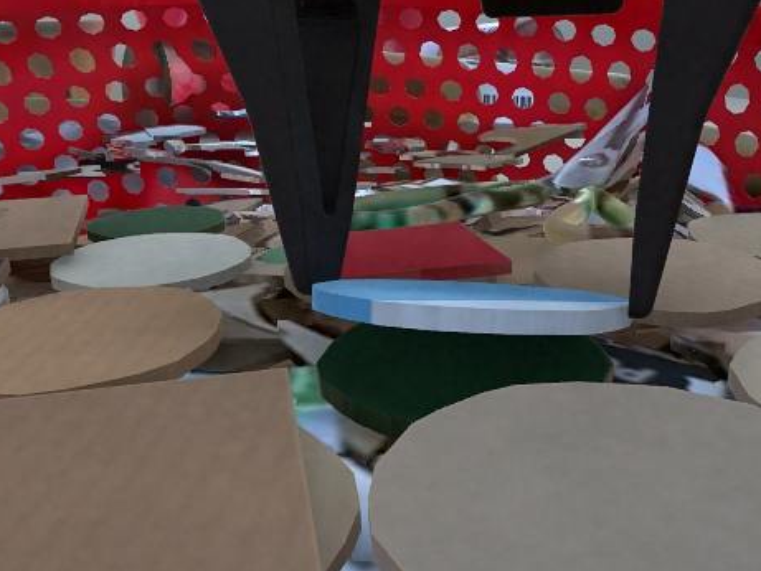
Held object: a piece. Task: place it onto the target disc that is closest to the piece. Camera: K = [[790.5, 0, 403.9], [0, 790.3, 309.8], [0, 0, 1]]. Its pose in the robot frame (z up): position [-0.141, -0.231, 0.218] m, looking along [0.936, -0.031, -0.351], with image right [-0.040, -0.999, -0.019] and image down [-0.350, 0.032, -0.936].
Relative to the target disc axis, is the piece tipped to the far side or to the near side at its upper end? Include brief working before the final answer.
Lower end at (466, 312)
10 mm back along its center line: (470, 256)
If it were straight, that would be at (467, 258)
The difference has a component of 4.2 px to the far side
At about 1.65 px/mm, that's 4.2 / 1.65 = 2.5 mm
Its upper end leans asin(2.5 / 10) = 14° that way, so its lower end points to the near side
Answer: Far side

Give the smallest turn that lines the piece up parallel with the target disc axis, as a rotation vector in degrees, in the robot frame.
[-4, -14, 0]

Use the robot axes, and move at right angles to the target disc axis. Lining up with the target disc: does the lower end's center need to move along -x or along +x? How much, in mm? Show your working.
Move right ≈ -0.2 mm, along [-0.12, -0.99, 0.00]
Move to the far side ≈ -0.7 mm, along [0.99, -0.12, 0.00]
x: -0.2 × -0.12 + -0.7 × 0.99 = -0.7 mm
Answer: 0.7 mm -x

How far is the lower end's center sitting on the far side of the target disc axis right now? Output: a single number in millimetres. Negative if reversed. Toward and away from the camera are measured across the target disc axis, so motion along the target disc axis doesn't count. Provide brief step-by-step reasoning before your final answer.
Lower end at (466, 312), target disc at (465, 355)
Gap along the axis ≈ 8.1 mm
Pushed straight on, it lands at (466, 353)
Its miss has a component of 1.6 px to the far side
Scale that way ≈ 2.23 px/mm
Offset = 1.6 / 2.23 = 0.7 mm
Answer: 0.7

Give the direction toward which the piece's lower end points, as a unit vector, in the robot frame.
[-0.25, 0.07, -0.97]

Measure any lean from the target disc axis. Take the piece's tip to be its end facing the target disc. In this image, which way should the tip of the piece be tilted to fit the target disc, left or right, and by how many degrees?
Right, 3 degrees

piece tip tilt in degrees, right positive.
-3

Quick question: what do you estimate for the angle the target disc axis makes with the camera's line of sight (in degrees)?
66

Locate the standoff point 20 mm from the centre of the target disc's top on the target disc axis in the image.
(466, 249)
